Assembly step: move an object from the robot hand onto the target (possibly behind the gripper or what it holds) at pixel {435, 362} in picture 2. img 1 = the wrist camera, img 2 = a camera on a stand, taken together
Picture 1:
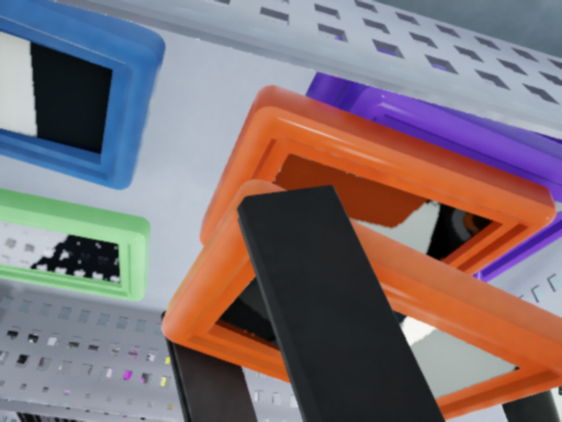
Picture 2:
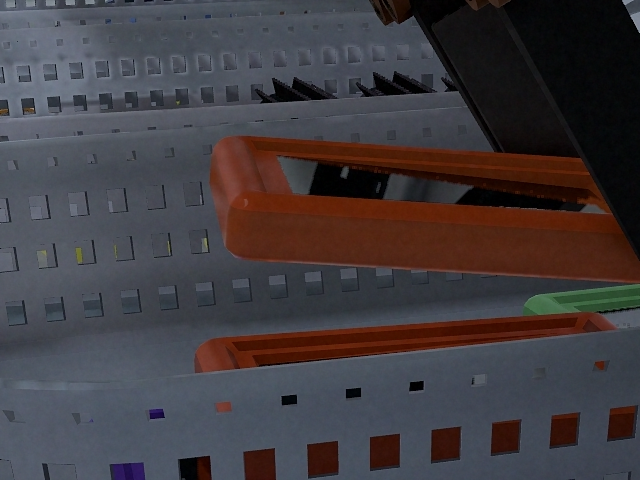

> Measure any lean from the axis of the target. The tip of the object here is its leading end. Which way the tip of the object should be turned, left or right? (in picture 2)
It should be turned to the right.
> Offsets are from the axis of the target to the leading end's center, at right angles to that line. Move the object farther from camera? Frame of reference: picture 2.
No
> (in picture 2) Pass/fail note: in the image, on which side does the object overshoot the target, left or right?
Right
